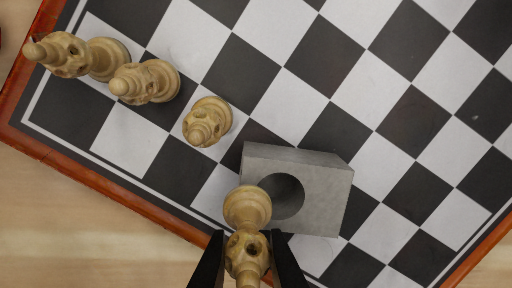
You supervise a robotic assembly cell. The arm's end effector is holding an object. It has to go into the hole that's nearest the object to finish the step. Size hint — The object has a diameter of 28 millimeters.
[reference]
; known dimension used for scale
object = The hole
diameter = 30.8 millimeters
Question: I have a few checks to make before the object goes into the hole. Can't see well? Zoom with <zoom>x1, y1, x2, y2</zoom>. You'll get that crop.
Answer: <zoom>150, 88, 350, 288</zoom>
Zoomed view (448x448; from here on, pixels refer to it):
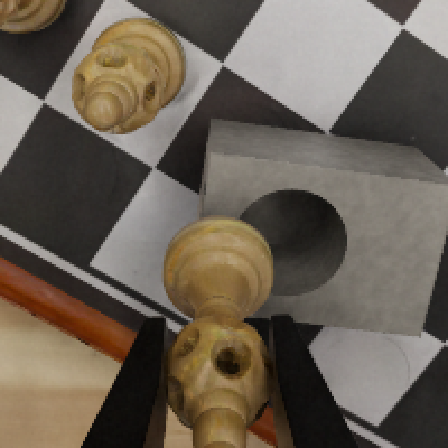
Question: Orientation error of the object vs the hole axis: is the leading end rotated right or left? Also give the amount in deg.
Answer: 1° right
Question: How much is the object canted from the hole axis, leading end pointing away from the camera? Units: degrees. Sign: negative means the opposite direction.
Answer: -5
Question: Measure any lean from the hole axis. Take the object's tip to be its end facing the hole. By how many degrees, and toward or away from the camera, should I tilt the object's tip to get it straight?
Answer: 5 degrees, away from the camera.
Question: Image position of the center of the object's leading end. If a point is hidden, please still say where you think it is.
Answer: (218, 260)
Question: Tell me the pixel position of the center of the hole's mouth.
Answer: (289, 243)
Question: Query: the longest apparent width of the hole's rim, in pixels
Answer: 116
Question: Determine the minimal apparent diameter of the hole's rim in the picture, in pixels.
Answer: 106
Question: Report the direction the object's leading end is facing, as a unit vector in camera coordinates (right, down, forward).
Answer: [-0.02, -0.33, 0.95]
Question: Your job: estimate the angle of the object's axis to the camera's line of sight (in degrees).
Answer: 31
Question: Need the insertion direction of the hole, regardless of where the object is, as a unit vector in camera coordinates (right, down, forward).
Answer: [-0.03, -0.25, 0.97]
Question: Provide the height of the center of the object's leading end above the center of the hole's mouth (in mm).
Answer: 3.9
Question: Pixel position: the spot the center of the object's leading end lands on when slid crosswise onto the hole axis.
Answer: (291, 250)
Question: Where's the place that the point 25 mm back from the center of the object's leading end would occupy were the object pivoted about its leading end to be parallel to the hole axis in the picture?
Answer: (218, 312)
